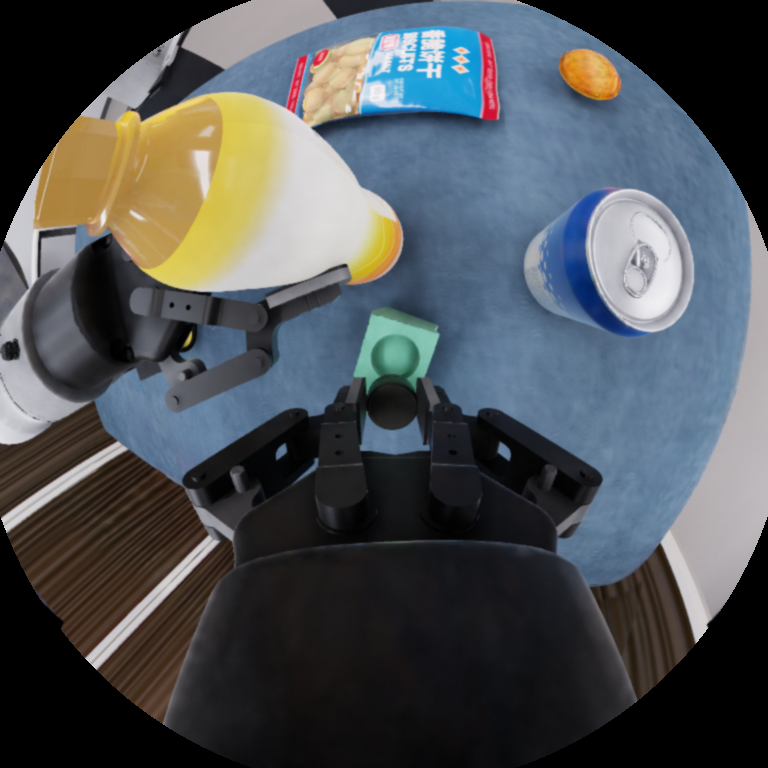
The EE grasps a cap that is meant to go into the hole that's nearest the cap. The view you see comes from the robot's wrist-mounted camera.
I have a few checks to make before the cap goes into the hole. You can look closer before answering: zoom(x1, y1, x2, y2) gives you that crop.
zoom(310, 300, 470, 460)
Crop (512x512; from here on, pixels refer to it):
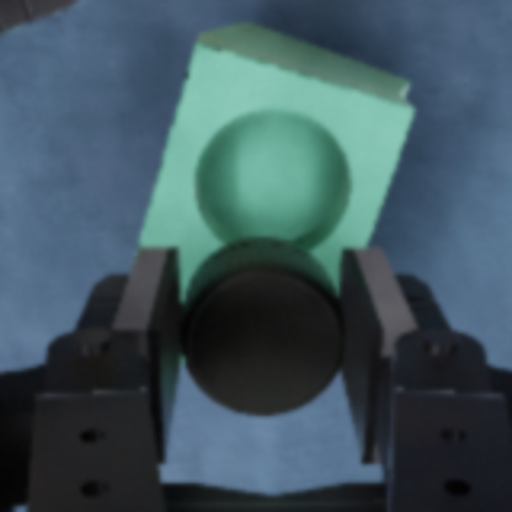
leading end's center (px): (260, 308)
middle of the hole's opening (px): (273, 186)
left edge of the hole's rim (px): (195, 195)
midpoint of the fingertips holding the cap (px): (260, 313)
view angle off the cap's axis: 23 degrees
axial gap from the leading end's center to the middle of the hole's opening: 14 mm
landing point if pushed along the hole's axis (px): (258, 280)

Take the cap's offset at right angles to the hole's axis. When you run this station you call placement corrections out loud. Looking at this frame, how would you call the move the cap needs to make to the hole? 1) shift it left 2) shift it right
2

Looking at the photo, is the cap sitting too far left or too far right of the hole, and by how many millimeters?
Too far left, 5 mm

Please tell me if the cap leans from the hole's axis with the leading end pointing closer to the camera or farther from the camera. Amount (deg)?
0 degrees

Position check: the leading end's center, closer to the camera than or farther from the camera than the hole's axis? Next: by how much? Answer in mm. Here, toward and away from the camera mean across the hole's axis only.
19 mm farther

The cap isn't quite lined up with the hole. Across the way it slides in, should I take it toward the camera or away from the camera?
toward
